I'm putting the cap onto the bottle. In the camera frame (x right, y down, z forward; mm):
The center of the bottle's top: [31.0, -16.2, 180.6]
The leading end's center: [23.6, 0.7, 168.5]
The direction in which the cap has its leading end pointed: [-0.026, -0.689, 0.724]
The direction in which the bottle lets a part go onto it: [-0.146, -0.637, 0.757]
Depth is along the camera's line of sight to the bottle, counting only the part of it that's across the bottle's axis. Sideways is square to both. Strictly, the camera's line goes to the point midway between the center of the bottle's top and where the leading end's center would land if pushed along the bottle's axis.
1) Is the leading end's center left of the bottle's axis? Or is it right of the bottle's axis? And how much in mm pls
Left, 11.5 mm
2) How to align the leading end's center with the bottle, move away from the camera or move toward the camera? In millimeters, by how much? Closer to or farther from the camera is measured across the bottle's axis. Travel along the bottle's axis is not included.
Toward, 0.5 mm
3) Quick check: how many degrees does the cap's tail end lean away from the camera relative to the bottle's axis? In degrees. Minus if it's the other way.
0
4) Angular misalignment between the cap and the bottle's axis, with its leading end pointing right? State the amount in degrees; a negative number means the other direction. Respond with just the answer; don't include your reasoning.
8
